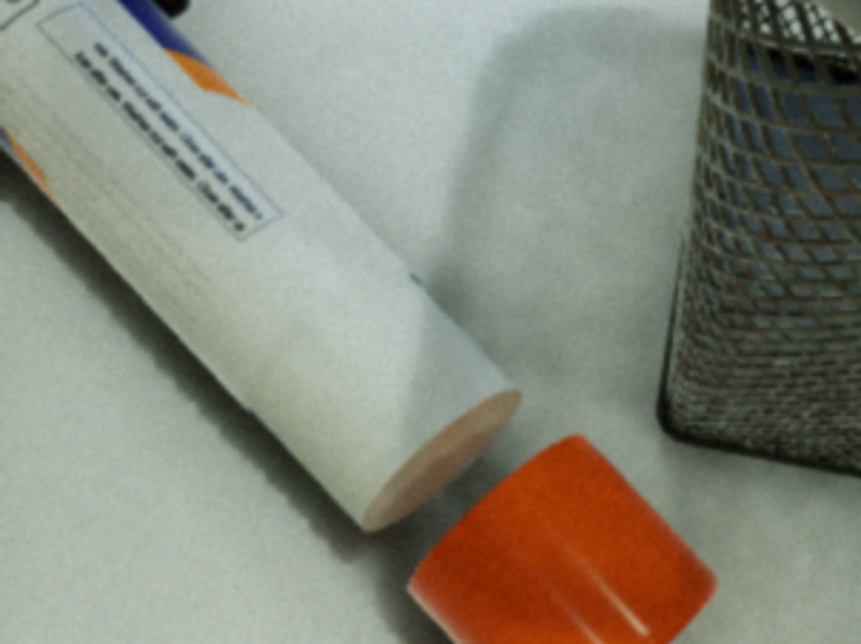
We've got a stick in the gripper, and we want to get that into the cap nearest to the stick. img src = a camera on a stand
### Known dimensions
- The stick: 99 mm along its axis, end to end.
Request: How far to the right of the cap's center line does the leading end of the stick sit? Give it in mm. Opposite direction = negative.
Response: -0.5
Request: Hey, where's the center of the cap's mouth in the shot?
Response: (498, 511)
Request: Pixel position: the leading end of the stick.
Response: (444, 460)
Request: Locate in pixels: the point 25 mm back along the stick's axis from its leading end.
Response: (307, 314)
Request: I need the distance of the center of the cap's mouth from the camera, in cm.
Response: 13.4 cm
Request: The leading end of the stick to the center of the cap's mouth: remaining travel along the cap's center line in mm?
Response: 9.3 mm
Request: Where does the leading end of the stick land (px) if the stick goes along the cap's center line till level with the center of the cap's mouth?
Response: (496, 516)
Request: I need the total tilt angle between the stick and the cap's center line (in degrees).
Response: 0 deg
